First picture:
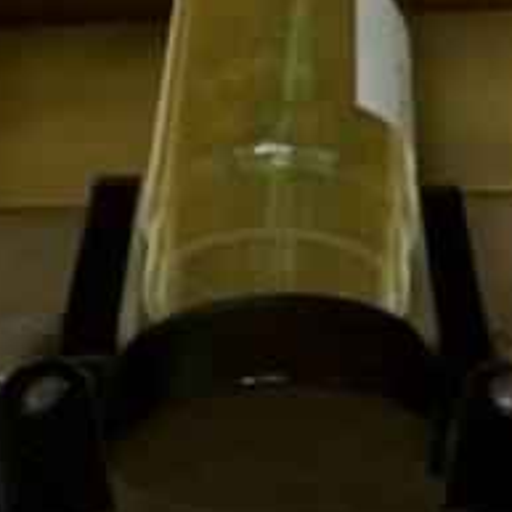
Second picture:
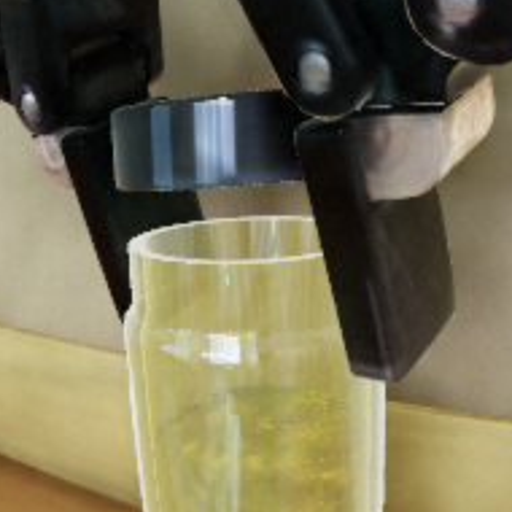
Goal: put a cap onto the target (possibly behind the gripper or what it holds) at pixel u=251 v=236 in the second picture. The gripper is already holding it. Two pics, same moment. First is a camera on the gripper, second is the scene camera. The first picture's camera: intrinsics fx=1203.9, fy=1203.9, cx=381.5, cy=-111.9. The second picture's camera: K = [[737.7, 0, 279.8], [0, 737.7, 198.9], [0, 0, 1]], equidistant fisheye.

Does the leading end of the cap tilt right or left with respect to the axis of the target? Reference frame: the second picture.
right
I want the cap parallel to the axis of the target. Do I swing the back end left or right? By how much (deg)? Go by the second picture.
right, 2°
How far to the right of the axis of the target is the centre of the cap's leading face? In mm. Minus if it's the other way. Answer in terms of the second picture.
1.3
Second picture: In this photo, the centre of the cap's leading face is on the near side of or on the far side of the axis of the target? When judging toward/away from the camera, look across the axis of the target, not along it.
far side
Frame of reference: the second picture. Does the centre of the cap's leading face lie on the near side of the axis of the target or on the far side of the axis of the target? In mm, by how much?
far side, 1.8 mm
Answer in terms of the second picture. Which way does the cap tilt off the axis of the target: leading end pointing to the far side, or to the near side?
near side
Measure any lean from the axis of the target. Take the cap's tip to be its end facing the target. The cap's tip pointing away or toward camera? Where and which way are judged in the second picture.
toward
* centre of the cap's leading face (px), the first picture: (273, 369)
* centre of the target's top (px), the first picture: (276, 301)
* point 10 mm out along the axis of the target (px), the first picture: (273, 367)
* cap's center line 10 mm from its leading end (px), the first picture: (274, 441)
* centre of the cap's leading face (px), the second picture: (256, 176)
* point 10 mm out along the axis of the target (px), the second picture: (248, 173)
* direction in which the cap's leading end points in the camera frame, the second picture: [0.07, 0.99, 0.08]
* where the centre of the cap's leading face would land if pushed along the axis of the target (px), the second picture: (259, 234)
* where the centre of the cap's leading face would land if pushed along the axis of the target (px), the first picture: (276, 309)
